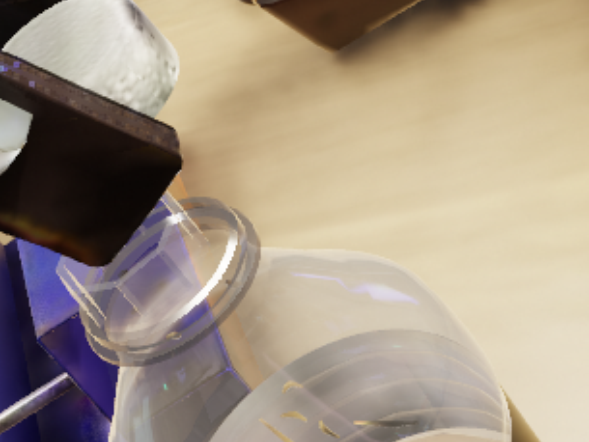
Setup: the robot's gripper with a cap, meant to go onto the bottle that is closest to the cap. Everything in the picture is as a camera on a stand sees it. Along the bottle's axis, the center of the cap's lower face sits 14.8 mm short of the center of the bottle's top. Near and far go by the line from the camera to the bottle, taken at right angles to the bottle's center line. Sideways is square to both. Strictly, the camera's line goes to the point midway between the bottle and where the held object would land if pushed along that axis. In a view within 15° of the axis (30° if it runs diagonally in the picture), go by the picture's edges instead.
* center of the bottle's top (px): [117, 238]
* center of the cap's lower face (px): [100, 102]
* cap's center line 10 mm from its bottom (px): [63, 55]
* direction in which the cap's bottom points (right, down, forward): [0.48, 0.66, 0.57]
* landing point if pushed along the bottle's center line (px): [154, 171]
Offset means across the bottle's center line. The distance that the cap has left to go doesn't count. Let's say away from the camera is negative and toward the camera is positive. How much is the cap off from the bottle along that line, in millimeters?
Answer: -8 mm
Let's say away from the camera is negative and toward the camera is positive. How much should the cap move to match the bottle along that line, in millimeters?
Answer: +8 mm
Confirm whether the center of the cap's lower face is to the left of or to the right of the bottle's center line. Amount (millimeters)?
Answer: right, 10 mm
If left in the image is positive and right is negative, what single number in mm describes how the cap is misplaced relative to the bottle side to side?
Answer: -10 mm
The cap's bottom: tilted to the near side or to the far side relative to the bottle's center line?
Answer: far side
